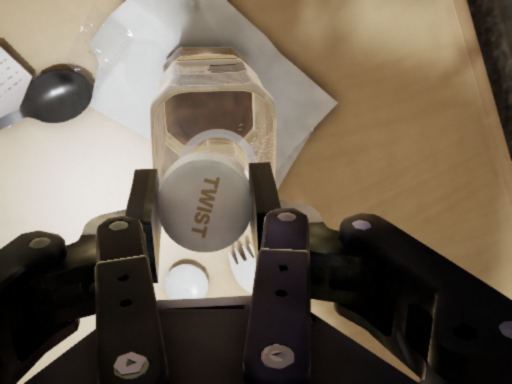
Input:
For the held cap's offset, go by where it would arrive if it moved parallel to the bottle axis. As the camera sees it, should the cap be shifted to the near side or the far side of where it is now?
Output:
the far side
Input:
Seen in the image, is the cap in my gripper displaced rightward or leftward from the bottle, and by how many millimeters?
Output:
Leftward, 5.9 mm
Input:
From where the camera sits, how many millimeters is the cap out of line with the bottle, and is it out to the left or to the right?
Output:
5.9 mm, to the left
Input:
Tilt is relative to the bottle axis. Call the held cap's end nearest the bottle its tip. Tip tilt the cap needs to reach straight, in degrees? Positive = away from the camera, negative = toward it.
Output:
-14°
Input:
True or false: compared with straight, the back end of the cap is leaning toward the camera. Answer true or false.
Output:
true
